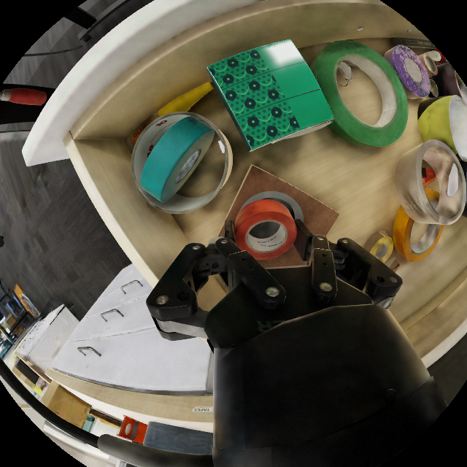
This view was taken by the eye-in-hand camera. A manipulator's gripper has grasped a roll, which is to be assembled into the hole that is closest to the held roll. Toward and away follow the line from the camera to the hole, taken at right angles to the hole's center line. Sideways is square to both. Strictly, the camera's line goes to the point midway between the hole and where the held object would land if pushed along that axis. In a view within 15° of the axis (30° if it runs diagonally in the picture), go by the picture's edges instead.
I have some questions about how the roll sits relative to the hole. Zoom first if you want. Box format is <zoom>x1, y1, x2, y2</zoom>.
<zoom>170, 150, 290, 270</zoom>
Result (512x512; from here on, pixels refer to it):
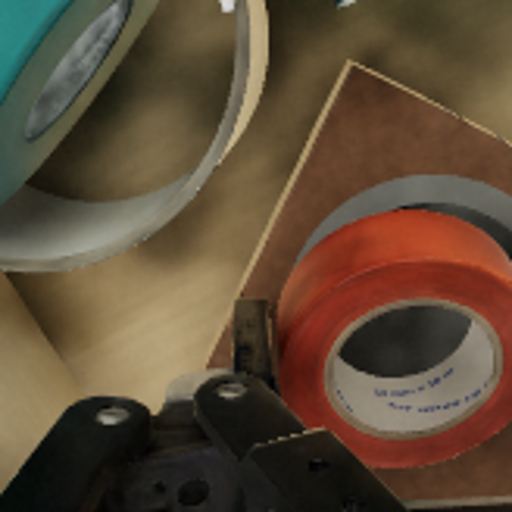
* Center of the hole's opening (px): (430, 320)
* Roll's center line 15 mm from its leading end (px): (411, 361)
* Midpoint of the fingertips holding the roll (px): (399, 331)
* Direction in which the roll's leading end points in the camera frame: [-0.02, -0.61, 0.79]
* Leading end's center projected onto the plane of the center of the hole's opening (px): (396, 305)
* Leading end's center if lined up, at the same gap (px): (435, 334)
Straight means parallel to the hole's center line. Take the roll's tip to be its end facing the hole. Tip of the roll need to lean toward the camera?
No
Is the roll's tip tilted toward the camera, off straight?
Yes.
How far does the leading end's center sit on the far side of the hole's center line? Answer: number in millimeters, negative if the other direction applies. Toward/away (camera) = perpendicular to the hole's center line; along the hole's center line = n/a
-6.0
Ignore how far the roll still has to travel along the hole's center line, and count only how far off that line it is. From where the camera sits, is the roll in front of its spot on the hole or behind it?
in front
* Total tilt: 14°
